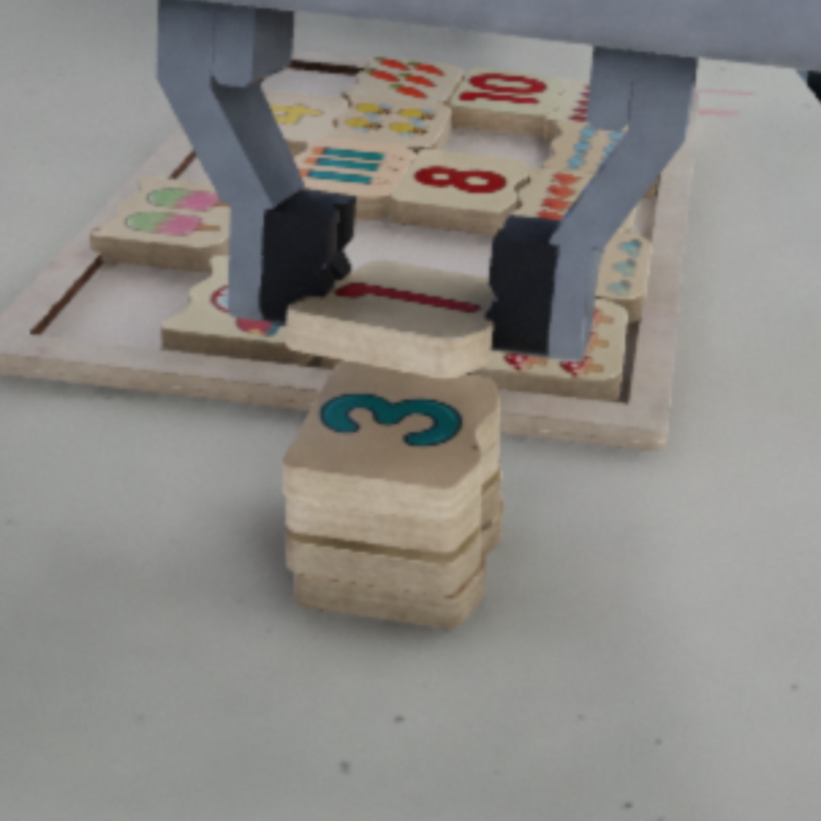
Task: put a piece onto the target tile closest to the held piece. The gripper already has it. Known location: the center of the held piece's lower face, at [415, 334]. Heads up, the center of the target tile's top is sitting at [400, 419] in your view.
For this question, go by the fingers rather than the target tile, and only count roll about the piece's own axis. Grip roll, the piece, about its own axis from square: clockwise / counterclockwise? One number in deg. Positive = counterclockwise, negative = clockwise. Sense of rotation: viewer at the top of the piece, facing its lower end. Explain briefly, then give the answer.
Across its lower end, its midline runs from [328, 318] to [504, 351]
Square in the fingers, that would run from [323, 322] to [508, 347]
So it's rolled about 9° clockwise
So: -9

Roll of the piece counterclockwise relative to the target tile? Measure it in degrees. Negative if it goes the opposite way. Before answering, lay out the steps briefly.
Across its lower end, its midline runs from [328, 318] to [504, 351]
Matched to the target tile, that would run from [323, 322] to [508, 347]
So it's rolled about 9° clockwise
So: -9

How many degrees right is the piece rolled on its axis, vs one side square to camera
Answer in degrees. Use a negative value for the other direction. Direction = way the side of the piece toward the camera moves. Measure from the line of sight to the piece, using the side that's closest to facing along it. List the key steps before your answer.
Across its lower end, its midline runs from [328, 318] to [504, 351]
Square to the camera, that would run from [321, 327] to [509, 342]
So it's rolled about 19° left
So: -19

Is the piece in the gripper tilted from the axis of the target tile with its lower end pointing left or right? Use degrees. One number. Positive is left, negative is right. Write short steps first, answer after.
Lower end at [415, 334]
10 mm back along its center line: [420, 270]
If it were straight, that would be at [417, 273]
The difference has a component of 2.8 px right
At about 6.8 px/mm, that's 2.8 / 6.8 = 0.4 mm
Its top leans asin(0.4 / 10) = 2° that way, so its lower end points left
So: 2

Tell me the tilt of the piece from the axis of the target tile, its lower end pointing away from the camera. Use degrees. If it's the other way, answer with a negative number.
-10

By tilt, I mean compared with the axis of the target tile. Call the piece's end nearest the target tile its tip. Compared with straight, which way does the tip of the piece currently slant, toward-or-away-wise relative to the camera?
Toward the camera
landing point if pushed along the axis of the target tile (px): [412, 415]
